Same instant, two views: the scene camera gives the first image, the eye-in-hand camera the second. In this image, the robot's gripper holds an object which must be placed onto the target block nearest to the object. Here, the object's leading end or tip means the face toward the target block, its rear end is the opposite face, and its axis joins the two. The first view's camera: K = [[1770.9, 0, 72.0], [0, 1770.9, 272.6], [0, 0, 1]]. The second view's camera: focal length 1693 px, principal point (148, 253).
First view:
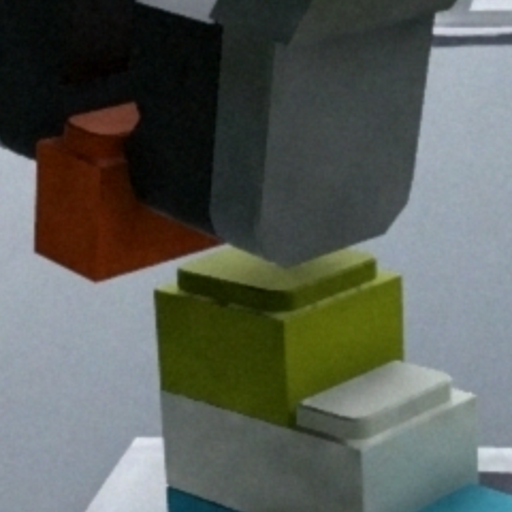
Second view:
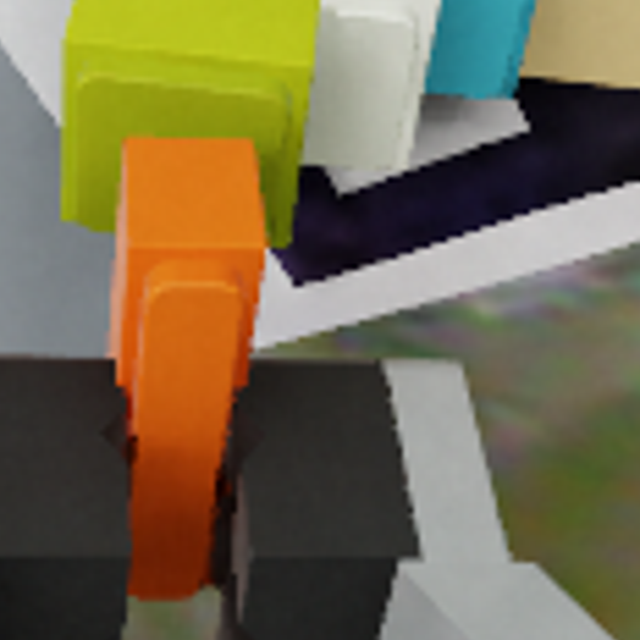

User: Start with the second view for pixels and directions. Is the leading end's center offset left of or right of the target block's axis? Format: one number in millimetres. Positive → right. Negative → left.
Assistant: 1.2

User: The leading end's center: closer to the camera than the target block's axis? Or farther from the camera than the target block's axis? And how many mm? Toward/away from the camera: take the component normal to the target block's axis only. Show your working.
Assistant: The second view: leading end at (169, 324), target block at (177, 167)
The first view: leading end at (206, 226), target block at (275, 261)
Let g be the gap along the axis, d the offset away from the second view's camera, and s the offset to the right in the second view
s ≈ 1.2 mm
In the second view it looks 10.2 mm out along the axis: 0.66 g + 0.75 d - 0.01 s = 10.2
In the first view it looks 3.2 mm out along the axis: 0.96 g - 0.19 d - 0.21 s = 3.2
Solving: g = 5.4 mm, d = 8.9 mm
=> farther, 8.9 mm

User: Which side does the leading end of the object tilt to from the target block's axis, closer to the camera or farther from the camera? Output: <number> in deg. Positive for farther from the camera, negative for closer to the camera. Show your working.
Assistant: Leading end at (169, 324)
10 mm back along its center line: (176, 439)
If it were straight, that would be at (149, 439)
The difference has a component of 2.8 px closer to the camera
At about 10.46 px/mm, that's 2.8 / 10.46 = 0.3 mm
Its rear end leans asin(0.3 / 10) = 2° that way, so its leading end points farther from the camera
=> 2
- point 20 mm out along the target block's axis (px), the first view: (264, 37)
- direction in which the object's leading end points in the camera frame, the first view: [-0.04, 0.92, 0.39]
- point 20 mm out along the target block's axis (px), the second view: (135, 398)
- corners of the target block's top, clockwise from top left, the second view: (72, 70), (295, 95), (273, 258), (69, 233)
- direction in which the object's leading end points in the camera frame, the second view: [-0.04, -0.68, 0.73]
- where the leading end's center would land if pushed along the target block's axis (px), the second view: (178, 267)
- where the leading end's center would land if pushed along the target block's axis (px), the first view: (210, 287)
